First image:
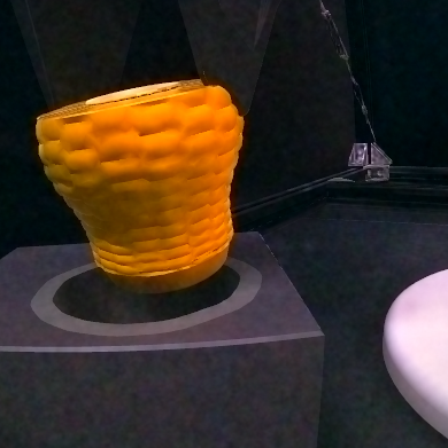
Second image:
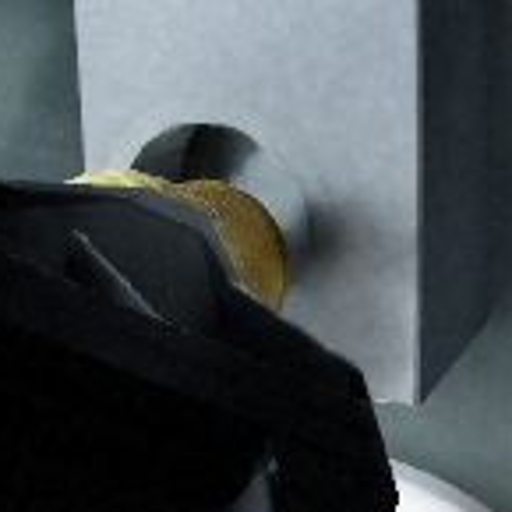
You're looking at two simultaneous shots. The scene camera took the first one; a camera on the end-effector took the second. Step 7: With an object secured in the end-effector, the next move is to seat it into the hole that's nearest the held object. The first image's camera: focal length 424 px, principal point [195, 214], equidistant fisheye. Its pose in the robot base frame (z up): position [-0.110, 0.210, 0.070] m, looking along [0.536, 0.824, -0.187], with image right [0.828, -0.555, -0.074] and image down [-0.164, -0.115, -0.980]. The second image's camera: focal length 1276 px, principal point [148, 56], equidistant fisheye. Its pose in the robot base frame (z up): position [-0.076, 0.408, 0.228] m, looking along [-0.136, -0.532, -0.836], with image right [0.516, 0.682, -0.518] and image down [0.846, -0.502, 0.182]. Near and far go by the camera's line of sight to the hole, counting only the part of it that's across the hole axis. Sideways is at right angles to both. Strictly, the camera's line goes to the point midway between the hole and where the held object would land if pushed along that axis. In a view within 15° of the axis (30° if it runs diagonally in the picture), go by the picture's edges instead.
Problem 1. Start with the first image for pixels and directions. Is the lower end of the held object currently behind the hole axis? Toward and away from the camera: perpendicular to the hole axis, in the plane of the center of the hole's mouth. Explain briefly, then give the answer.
The first image: leading end at [168, 262], hole at [145, 283]
The second image: leading end at [232, 258], hole at [212, 225]
Let g be the gap along the axis, d the offset away from the first image's camera, and s the offset to the right in the first image
s ≈ 5.0 mm
In the first image it looks 3.9 mm out along the axis: 0.94 g + 0.33 d - 0.01 s = 3.9
In the second image it looks -0.1 mm out along the axis: 0.56 g - 0.74 d + 0.38 s = -0.1
Solving: g = 2.6 mm, d = 4.6 mm
=> Yes
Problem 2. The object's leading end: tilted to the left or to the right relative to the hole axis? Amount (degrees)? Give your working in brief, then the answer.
Leading end at [168, 262]
30 mm back along its center line: [138, 121]
If it were straight, that would be at [155, 118]
The difference has a component of 17.7 px to the left
At about 5.17 px/mm, that's 17.7 / 5.17 = 3.4 mm
Its rear end leans asin(3.4 / 30) = 7° that way, so its leading end points to the right
=> Right, 7°
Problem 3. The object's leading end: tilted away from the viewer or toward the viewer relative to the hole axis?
Away
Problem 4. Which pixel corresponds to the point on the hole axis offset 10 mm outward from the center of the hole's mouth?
[140, 235]
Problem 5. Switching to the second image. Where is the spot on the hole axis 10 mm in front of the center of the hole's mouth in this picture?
[183, 243]
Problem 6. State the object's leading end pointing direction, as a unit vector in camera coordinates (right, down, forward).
[0.67, -0.08, 0.74]
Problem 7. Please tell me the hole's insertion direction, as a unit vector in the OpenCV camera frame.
[0.52, -0.18, 0.84]
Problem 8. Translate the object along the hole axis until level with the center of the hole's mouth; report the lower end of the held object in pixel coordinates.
[239, 253]
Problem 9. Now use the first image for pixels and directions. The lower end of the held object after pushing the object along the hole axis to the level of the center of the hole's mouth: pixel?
[169, 274]
